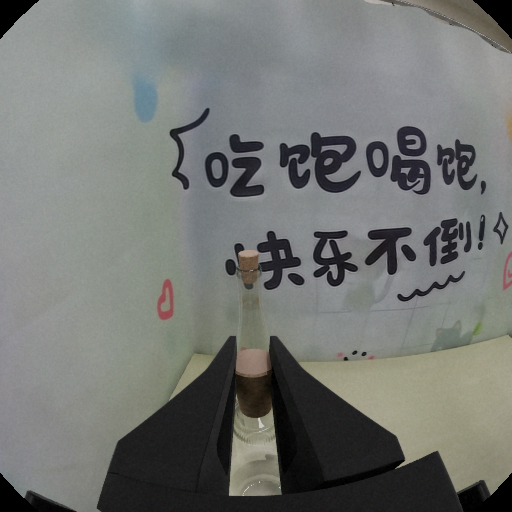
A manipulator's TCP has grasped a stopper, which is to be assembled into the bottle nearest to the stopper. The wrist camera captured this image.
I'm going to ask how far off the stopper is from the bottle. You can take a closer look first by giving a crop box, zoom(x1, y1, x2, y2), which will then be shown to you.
zoom(200, 340, 330, 470)
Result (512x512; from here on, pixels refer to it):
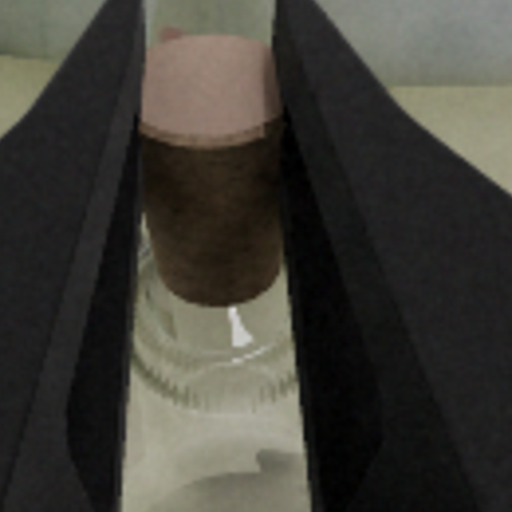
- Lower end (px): [219, 267]
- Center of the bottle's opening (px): [221, 286]
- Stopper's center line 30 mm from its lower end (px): [210, 103]
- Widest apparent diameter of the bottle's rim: 156 px
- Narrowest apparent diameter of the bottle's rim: 122 px
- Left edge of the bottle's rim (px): [142, 290]
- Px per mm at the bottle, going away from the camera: 5.6
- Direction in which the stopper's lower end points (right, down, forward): [0.03, 0.98, 0.18]
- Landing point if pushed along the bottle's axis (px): [221, 288]
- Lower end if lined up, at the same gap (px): [219, 264]
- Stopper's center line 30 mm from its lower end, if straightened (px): [208, 131]
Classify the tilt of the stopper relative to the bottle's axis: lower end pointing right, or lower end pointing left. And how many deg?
Left, 1°
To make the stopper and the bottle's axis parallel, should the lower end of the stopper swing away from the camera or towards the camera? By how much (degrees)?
Away, 9°
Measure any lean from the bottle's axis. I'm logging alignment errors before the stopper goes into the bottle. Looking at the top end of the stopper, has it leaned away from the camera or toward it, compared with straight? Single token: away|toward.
away
